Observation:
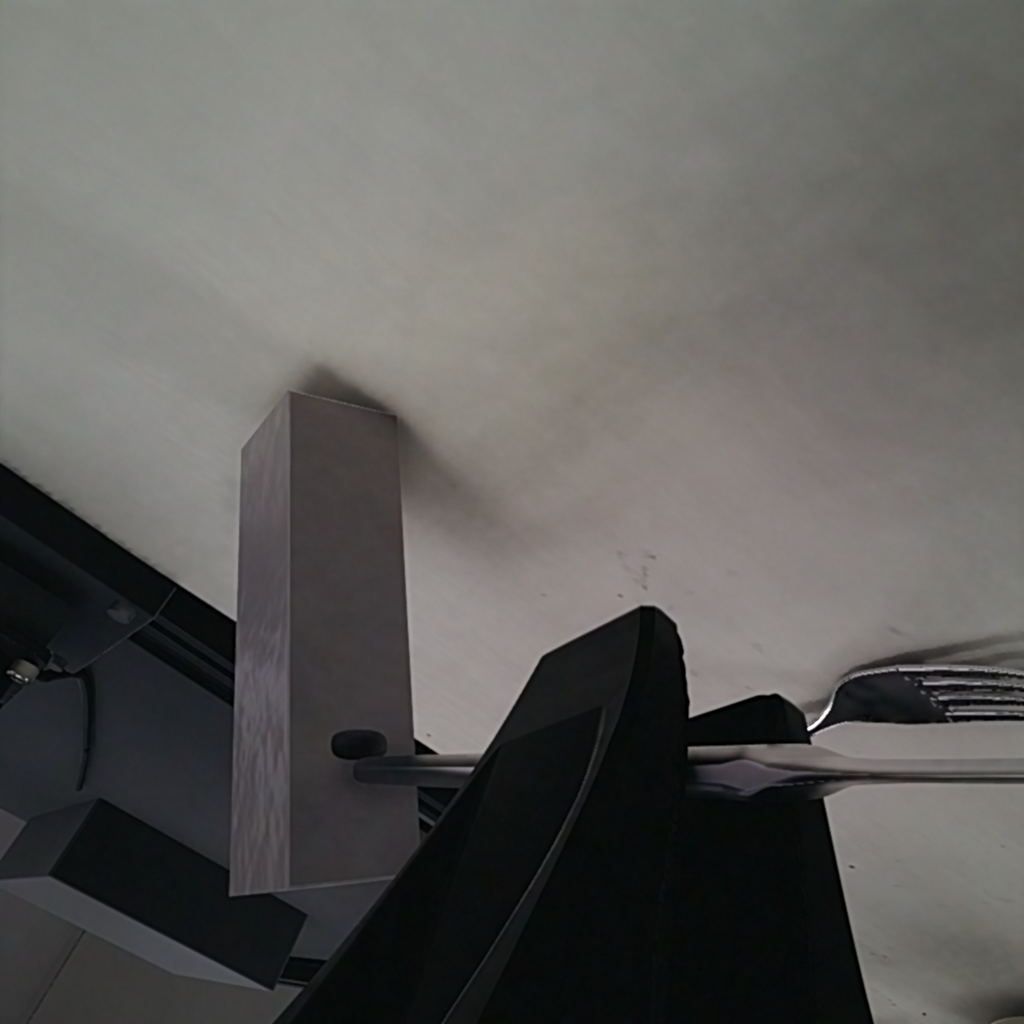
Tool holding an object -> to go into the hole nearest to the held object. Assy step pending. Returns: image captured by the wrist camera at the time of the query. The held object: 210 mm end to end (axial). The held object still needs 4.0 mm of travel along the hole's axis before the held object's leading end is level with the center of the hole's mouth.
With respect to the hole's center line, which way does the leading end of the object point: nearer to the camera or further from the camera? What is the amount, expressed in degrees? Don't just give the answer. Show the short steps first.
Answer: Leading end at (373, 769)
50 mm back along its center line: (486, 768)
If it were straight, that would be at (520, 721)
The difference has a component of 43.8 px nearer to the camera
At about 5.46 px/mm, that's 43.8 / 5.46 = 8.0 mm
Its rear end leans asin(8.0 / 50) = 9° that way, so its leading end points further from the camera
Final answer: 9° further
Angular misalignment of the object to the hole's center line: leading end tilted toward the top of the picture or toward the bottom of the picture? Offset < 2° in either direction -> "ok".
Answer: up
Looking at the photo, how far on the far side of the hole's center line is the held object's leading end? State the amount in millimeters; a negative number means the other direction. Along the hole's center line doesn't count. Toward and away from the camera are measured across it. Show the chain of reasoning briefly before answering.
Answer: Leading end at (373, 769), hole at (359, 744)
Gap along the axis ≈ 4.0 mm
Pushed straight in, it lands at (364, 773)
Its miss has a component of 3.6 px nearer to the camera
Scale that way ≈ 4.59 px/mm
Offset = 3.6 / 4.59 = 0.8 mm
Final answer: -0.8
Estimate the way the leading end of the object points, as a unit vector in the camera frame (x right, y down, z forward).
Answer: [-0.47, 0.26, 0.84]
